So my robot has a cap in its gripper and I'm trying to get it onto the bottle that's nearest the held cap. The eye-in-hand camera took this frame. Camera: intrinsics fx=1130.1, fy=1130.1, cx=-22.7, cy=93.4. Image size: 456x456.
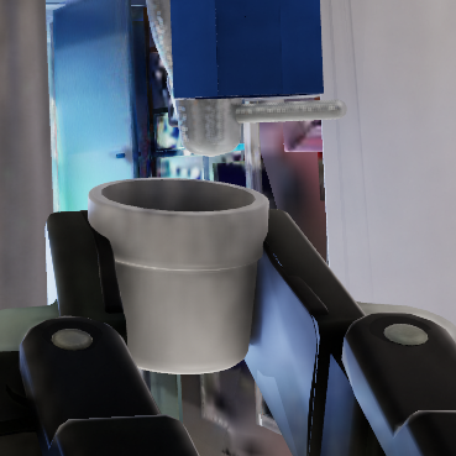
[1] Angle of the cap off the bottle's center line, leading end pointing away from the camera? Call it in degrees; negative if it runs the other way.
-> -9
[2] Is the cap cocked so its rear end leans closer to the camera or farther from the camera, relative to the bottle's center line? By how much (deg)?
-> 9 degrees farther
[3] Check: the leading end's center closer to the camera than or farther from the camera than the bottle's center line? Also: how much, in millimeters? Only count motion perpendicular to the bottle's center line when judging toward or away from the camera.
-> Can't tell exactly from this view: probably between 6.0 mm farther and 23.0 mm farther. A closer look or another angle would help.
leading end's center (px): [177, 194]
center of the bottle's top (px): [246, 97]
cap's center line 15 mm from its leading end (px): [174, 296]
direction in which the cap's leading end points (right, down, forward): [0.01, -0.99, -0.12]
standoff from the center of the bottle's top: 13.1 mm
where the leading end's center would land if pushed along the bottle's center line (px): [173, 102]
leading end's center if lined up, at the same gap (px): [251, 197]
